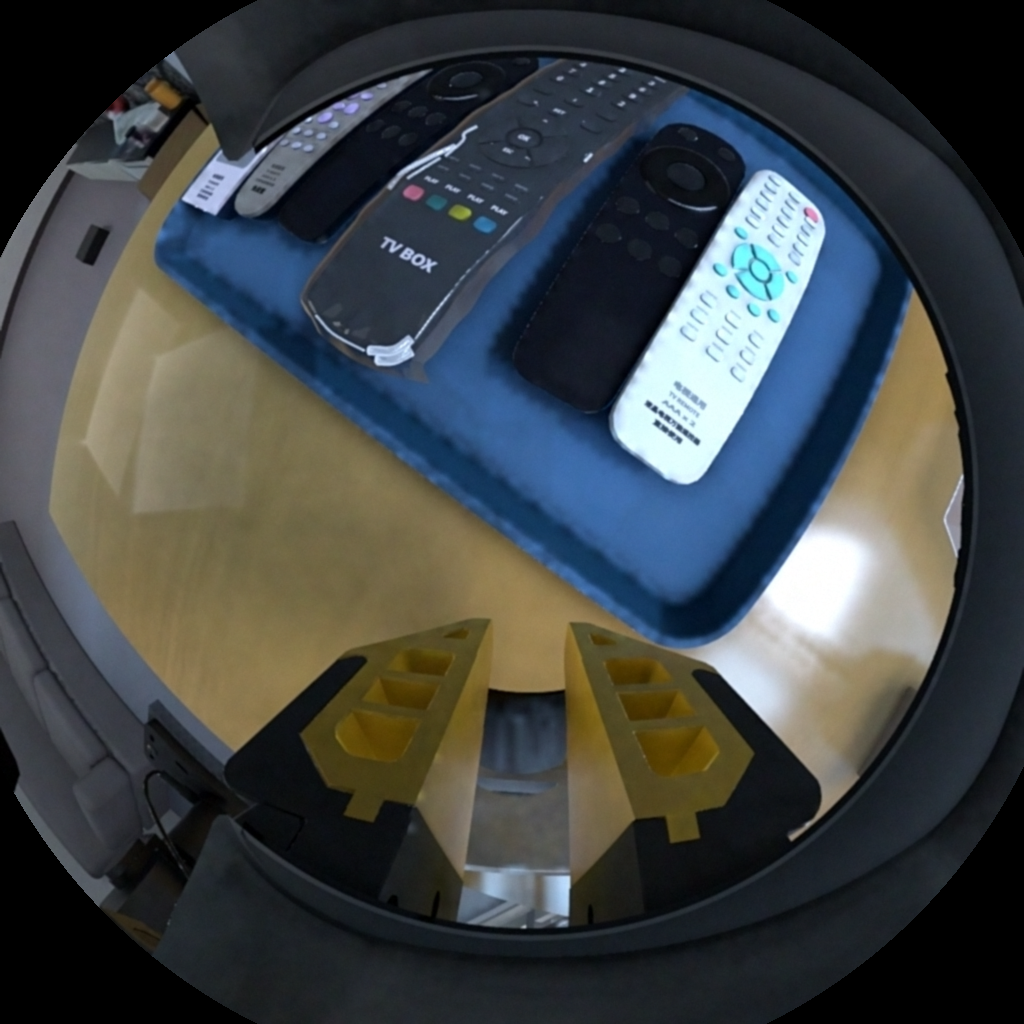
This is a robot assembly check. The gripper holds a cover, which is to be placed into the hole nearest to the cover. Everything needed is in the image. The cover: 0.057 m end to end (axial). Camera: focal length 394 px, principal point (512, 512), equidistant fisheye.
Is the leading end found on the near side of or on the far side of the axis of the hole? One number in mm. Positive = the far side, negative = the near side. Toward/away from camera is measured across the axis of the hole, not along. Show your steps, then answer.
Leading end at (512, 766), hole at (512, 787)
Gap along the axis ≈ 23.6 mm
Pushed straight in, it lands at (512, 783)
Its miss has a component of 4.5 px to the far side
Scale that way ≈ 2.14 px/mm
Offset = 4.5 / 2.14 = 2.1 mm
Final answer: 2.1

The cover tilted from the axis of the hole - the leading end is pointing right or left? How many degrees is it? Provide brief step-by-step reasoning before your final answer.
Leading end at (512, 766)
50 mm back along its center line: (516, 705)
If it were straight, that would be at (515, 707)
The difference has a component of 1.5 px right
At about 3.78 px/mm, that's 1.5 / 3.78 = 0.4 mm
Its tail end leans asin(0.4 / 50) = 0° that way
Final answer: 0 degrees

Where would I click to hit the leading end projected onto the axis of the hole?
(513, 771)
